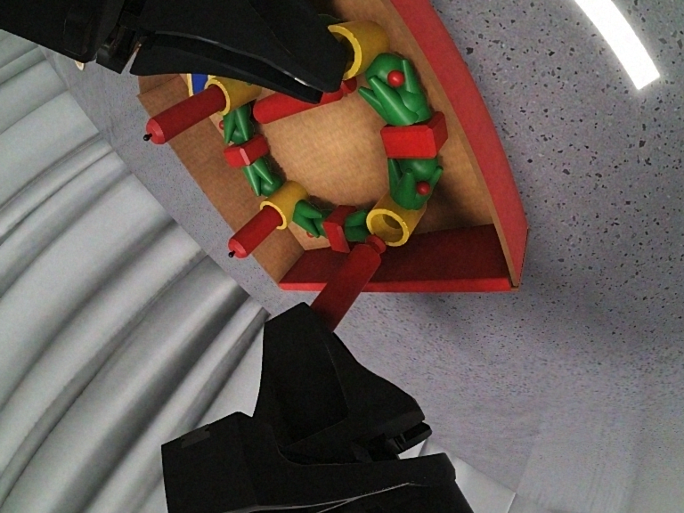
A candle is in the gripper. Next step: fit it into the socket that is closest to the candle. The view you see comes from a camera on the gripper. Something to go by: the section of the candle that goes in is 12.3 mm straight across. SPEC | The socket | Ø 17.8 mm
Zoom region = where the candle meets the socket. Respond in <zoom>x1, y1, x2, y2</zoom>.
<zoom>320, 180, 450, 310</zoom>
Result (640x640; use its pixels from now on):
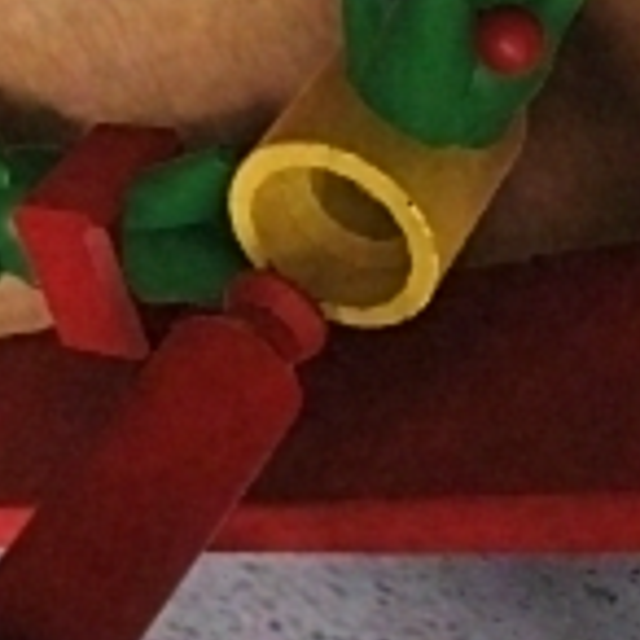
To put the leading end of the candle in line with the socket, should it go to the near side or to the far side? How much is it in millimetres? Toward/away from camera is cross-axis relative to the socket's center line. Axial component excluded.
near side, 11.7 mm
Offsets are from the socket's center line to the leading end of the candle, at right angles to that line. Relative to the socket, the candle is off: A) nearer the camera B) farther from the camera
B
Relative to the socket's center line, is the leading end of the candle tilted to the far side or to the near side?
near side
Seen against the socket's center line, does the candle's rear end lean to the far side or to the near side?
far side
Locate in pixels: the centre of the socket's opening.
(329, 239)
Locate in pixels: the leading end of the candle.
(283, 304)
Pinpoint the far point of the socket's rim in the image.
(296, 286)
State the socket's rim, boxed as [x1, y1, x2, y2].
[251, 165, 411, 308]
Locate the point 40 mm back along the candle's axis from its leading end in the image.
(78, 588)
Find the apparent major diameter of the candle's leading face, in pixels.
111 px
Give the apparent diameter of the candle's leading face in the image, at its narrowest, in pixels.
58 px
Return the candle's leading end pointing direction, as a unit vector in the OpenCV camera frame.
[0.55, -0.71, 0.43]
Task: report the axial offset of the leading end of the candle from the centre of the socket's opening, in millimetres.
1.2 mm
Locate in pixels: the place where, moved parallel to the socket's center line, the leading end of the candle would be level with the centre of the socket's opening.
(288, 297)
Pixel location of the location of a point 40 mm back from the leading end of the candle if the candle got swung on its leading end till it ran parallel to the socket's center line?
(90, 571)
